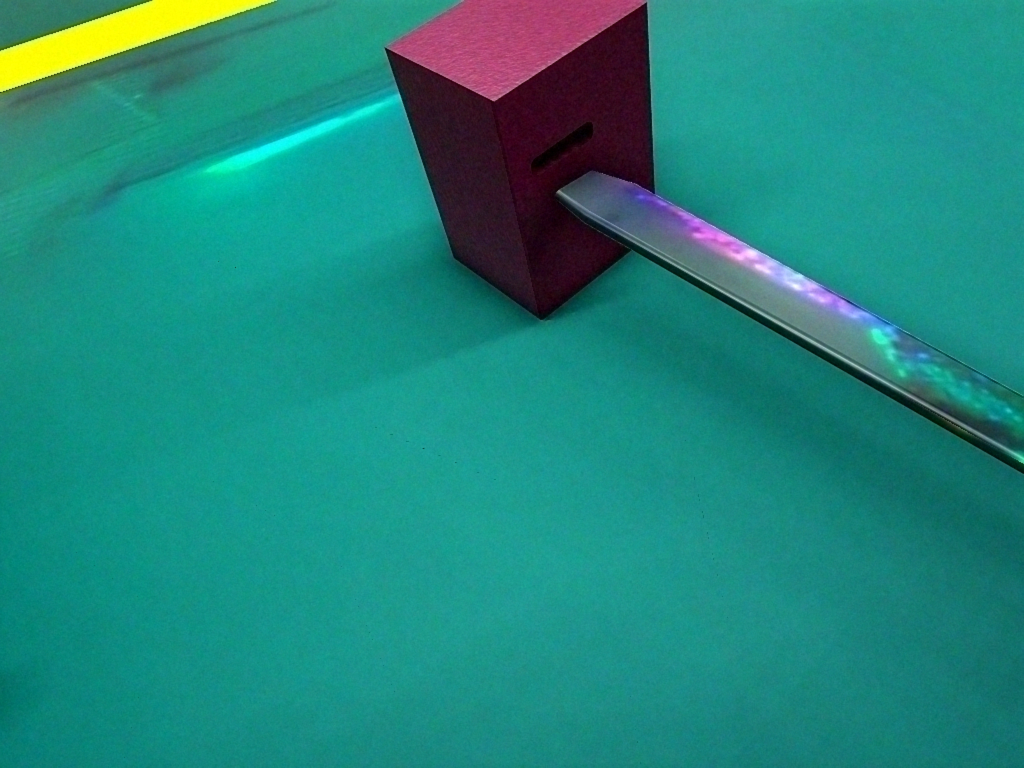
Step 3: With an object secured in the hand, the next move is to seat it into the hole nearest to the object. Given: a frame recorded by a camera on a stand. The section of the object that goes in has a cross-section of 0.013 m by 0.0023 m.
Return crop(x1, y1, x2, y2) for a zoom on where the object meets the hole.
crop(500, 0, 840, 340)
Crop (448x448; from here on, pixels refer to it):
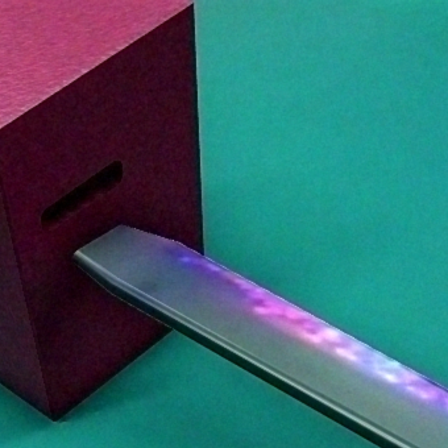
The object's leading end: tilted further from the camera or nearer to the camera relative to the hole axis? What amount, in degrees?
nearer, 6°
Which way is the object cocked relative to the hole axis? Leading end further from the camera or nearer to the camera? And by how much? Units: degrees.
nearer, 6°
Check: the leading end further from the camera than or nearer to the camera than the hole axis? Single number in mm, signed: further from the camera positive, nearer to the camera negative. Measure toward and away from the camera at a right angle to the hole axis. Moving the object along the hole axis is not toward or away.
+4
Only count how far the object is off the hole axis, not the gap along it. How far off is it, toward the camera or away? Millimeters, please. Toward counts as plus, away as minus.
-4 mm
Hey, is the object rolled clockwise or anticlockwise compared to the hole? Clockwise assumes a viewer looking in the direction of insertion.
clockwise
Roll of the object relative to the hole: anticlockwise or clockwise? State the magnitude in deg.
clockwise, 10°
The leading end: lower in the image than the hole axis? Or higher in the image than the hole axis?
lower
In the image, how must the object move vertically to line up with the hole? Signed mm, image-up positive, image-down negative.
+4 mm
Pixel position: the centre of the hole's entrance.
(82, 196)
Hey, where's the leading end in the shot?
(98, 242)
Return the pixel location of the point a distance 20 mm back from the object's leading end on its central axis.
(220, 310)
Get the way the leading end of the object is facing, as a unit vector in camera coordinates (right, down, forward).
[-0.70, -0.54, 0.48]
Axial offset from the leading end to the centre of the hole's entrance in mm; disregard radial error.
3 mm
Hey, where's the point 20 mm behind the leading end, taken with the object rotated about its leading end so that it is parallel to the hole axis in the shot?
(214, 305)
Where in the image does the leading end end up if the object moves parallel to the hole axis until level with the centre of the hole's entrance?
(84, 235)
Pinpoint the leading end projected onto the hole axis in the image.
(97, 204)
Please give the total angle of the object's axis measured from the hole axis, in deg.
6°
